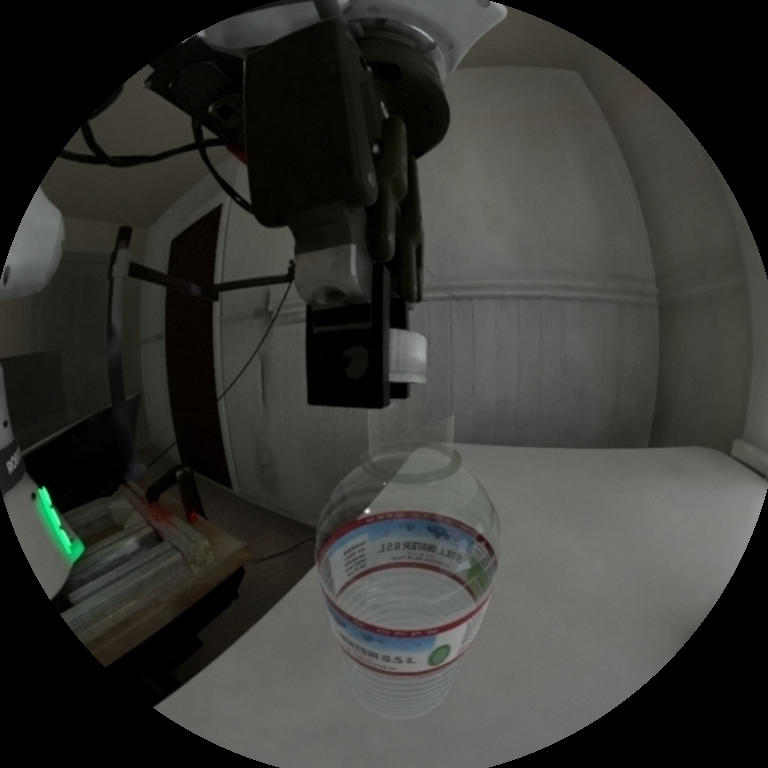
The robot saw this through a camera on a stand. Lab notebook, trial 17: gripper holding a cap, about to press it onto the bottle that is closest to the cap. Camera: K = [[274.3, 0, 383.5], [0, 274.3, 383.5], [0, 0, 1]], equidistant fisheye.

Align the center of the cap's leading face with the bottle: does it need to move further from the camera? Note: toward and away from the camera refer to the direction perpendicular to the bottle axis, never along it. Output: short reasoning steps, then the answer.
Lower end at (380, 381), bottle at (410, 455)
Gap along the axis ≈ 20.8 mm
Pushed straight on, it lands at (382, 444)
Its miss has a component of 12.0 px further from the camera
Scale that way ≈ 1.16 px/mm
Offset = 12.0 / 1.16 = 10.3 mm
Answer: No

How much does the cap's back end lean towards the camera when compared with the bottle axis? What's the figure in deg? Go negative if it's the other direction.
-8

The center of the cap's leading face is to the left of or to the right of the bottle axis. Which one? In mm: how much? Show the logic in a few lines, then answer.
Lower end at (380, 381), bottle at (410, 455)
Gap along the axis ≈ 20.8 mm
Pushed straight on, it lands at (382, 444)
Its miss has a component of 28.5 px to the left
Scale that way ≈ 3.2 px/mm
Offset = 28.5 / 3.2 = 8.9 mm
Answer: Left, 8.9 mm

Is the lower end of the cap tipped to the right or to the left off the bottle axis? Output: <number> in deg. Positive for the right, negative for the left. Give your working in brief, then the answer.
Lower end at (380, 381)
10 mm back along its center line: (381, 350)
If it were straight, that would be at (380, 349)
The difference has a component of 1.4 px to the right
At about 3.18 px/mm, that's 1.4 / 3.18 = 0.4 mm
Its back end leans asin(0.4 / 10) = 2° that way, so its lower end points to the left
Answer: -2

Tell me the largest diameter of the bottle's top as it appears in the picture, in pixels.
101 px

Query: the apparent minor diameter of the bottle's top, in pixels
40 px

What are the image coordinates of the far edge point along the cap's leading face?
(382, 382)

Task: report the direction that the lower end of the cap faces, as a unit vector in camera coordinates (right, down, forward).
[-0.03, 1.00, -0.01]
